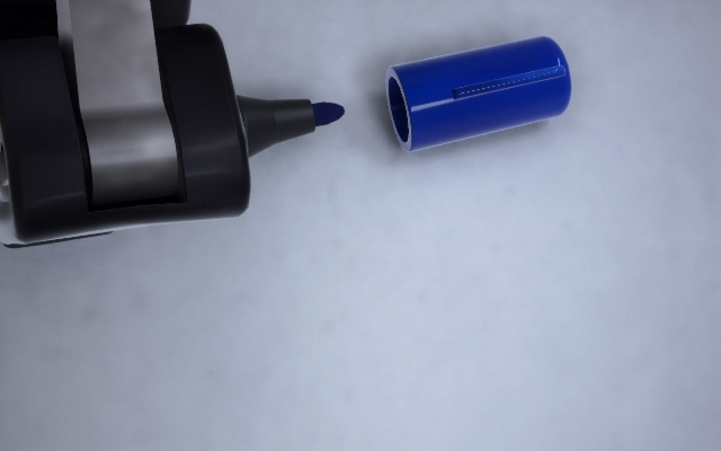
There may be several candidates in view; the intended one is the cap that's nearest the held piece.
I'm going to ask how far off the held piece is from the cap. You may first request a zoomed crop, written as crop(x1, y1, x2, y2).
crop(170, 0, 450, 280)
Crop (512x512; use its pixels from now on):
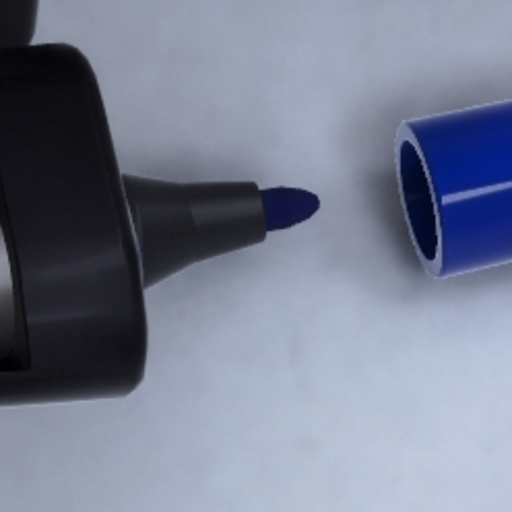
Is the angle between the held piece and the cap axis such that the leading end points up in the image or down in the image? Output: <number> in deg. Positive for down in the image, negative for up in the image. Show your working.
Leading end at [319, 201]
20 mm back along its center line: [140, 231]
If it were straight, that would be at [140, 240]
The difference has a component of 9.6 px up in the image
At about 9.37 px/mm, that's 9.6 / 9.37 = 1.0 mm
Its tail end leans asin(1.0 / 20) = 3° that way, so its leading end points down in the image
Answer: 3
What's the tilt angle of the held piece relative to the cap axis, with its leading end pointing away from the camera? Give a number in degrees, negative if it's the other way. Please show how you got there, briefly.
Leading end at [319, 201]
20 mm back along its center line: [140, 231]
If it were straight, that would be at [140, 240]
The difference has a component of 1.2 px towards the camera
At about 0.96 px/mm, that's 1.2 / 0.96 = 1.2 mm
Its tail end leans asin(1.2 / 20) = 3° that way, so its leading end points away from the camera
Answer: 3
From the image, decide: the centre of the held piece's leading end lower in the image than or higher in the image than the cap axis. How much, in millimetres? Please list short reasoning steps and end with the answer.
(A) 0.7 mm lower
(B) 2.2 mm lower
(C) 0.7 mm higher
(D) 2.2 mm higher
Leading end at [319, 201], cap at [418, 200]
Gap along the axis ≈ 11.0 mm
Pushed straight in, it lands at [416, 180]
Its miss has a component of 20.4 px up in the image
Scale that way ≈ 9.13 px/mm
Offset = 20.4 / 9.13 = 2.2 mm
Answer: D
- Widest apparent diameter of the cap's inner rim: 123 px
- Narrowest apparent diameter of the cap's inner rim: 27 px
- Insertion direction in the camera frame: [0.96, -0.23, 0.17]
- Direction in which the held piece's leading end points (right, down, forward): [0.95, -0.18, 0.24]
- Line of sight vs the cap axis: 77 deg
